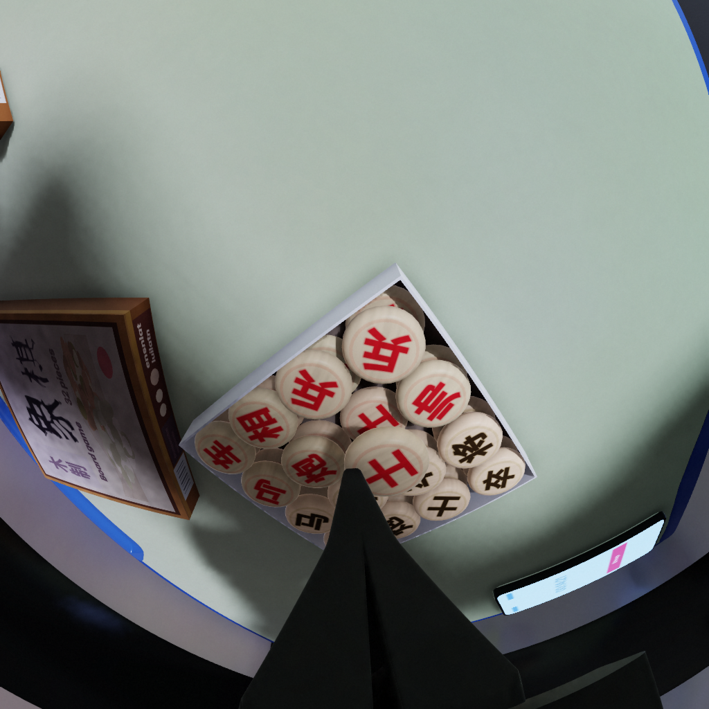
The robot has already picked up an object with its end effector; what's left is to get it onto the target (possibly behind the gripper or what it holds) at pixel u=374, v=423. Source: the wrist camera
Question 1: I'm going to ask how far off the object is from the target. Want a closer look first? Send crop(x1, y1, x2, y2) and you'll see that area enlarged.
crop(280, 340, 450, 510)
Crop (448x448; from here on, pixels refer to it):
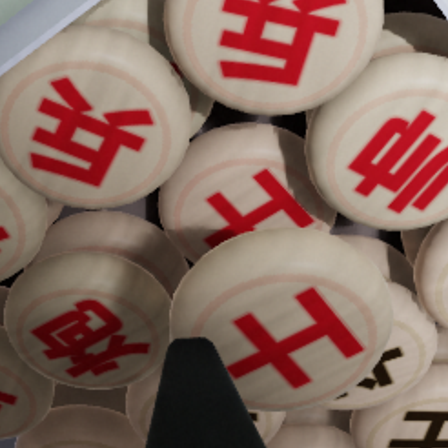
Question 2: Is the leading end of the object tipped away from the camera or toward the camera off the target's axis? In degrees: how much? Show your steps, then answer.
Leading end at (279, 301)
10 mm back along its center line: (285, 358)
If it were straight, that would be at (283, 361)
The difference has a component of 3.1 px toward the camera
At about 5.74 px/mm, that's 3.1 / 5.74 = 0.5 mm
Its tail end leans asin(0.5 / 10) = 3° that way, so its leading end points away from the camera
=> 3° away
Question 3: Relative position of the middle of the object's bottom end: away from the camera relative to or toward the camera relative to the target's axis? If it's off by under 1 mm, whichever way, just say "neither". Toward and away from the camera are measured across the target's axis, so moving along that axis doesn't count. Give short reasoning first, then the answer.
Leading end at (279, 301), target at (249, 219)
Gap along the axis ≈ 22.4 mm
Pushed straight on, it lands at (270, 192)
Its miss has a component of 25.9 px toward the camera
Scale that way ≈ 5.43 px/mm
Offset = 25.9 / 5.43 = 4.8 mm
=> Toward
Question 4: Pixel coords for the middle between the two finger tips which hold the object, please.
(188, 366)
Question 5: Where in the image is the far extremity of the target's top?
(253, 282)
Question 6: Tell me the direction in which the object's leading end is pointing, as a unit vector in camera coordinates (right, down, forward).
[0.00, -0.42, 0.91]
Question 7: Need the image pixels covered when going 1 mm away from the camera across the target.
5.3
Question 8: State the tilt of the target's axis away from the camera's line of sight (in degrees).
39
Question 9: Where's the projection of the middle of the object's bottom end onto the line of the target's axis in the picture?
(253, 330)
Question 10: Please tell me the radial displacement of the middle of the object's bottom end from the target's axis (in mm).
5.8
